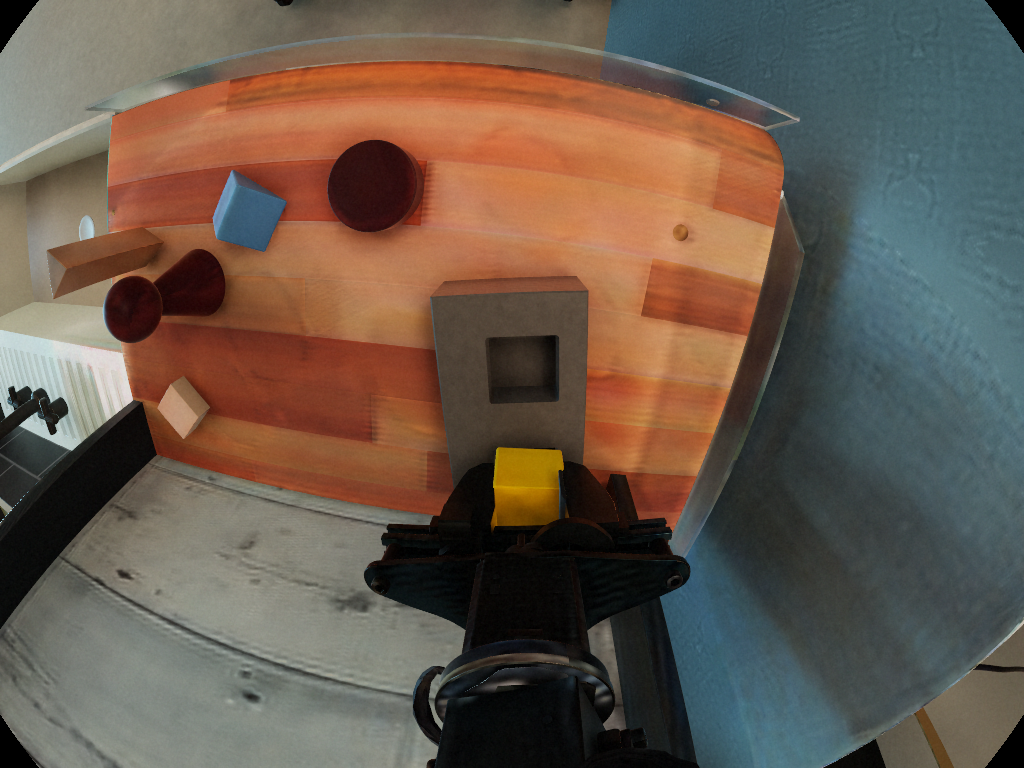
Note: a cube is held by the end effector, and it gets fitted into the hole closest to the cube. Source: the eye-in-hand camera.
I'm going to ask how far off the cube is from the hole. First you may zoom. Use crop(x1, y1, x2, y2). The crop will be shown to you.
crop(460, 400, 600, 540)
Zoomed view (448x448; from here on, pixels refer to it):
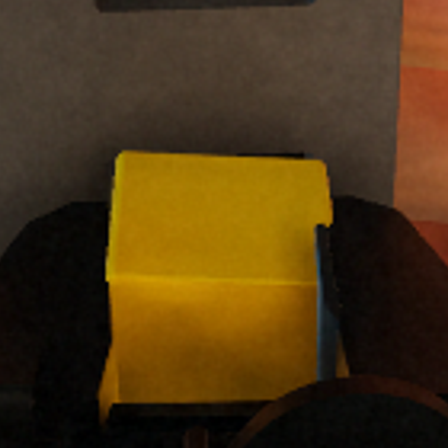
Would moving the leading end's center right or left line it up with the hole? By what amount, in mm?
Left, 0.3 mm
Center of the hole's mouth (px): (213, 239)
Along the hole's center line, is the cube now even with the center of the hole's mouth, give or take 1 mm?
No
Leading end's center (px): (215, 236)
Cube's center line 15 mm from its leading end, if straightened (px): (217, 303)
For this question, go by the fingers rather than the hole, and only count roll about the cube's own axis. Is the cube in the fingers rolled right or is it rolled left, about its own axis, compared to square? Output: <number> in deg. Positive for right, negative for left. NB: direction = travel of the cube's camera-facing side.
5
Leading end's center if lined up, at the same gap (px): (213, 260)
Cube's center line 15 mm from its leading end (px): (216, 304)
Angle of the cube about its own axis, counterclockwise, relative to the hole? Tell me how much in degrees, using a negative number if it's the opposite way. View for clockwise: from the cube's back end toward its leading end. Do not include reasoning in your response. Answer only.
-5
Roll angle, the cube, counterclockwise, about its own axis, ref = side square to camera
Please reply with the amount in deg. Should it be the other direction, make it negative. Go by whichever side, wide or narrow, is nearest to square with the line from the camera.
-5
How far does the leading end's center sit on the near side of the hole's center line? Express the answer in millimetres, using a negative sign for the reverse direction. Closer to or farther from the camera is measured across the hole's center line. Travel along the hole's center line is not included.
4.4
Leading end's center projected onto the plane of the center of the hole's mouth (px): (214, 215)
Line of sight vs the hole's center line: 37 deg
